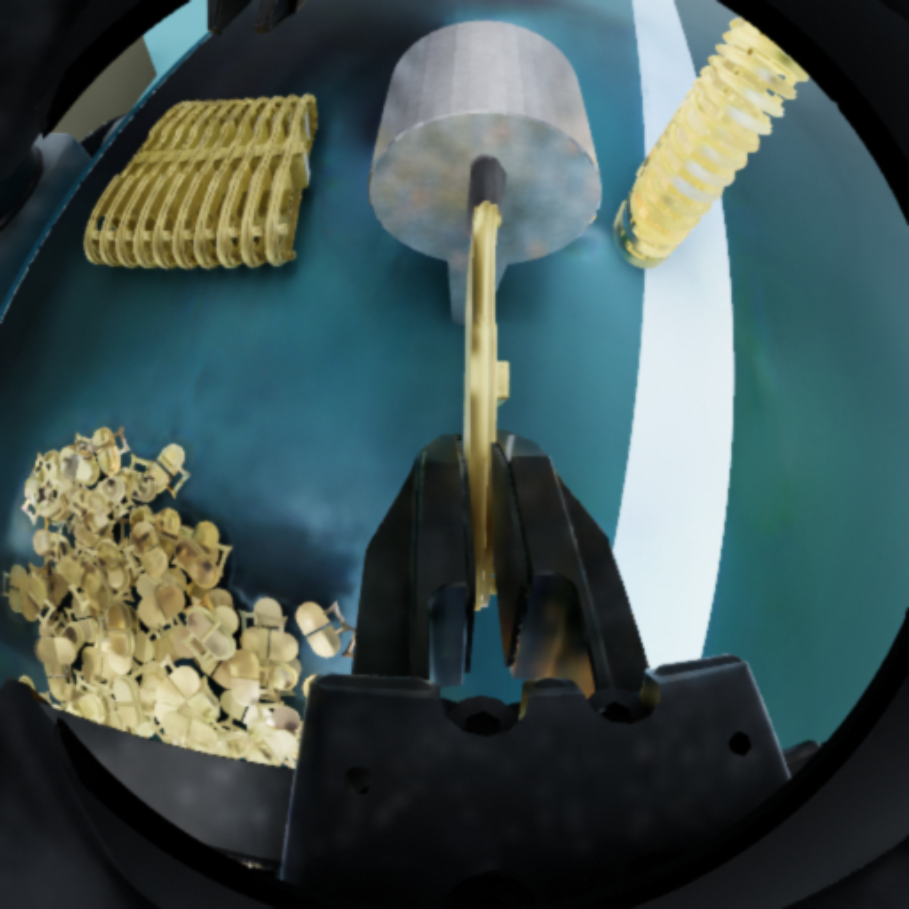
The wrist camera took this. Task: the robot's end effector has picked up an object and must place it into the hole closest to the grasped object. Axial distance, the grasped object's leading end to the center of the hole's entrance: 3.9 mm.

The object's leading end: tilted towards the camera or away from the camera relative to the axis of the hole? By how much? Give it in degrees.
Towards, 12 degrees

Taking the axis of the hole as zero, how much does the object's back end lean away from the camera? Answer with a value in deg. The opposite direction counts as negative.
12

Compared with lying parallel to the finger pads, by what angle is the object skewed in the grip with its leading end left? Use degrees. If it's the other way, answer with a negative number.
0

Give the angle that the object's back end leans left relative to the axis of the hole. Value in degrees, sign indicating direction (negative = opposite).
0
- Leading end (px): (484,212)
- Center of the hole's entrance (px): (484,202)
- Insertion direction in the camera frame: [0.04, -0.98, 0.21]
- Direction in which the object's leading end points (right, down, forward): [0.02, -1.00, 0.00]
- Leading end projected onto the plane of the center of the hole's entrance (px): (484,201)
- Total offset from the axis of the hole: 0.3 mm
